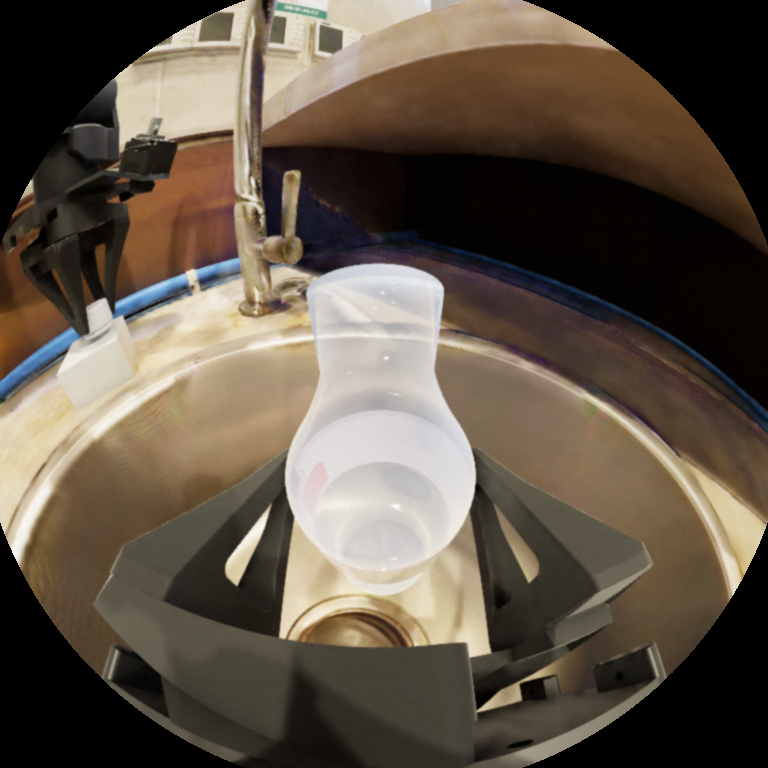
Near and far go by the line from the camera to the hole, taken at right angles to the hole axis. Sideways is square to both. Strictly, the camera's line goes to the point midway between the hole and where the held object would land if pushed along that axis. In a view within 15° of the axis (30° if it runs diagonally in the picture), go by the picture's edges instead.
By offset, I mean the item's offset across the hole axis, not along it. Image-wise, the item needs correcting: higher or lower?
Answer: Lower
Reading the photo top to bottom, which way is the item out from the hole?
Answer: Toward the top
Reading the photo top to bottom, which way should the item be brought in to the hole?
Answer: Toward the bottom
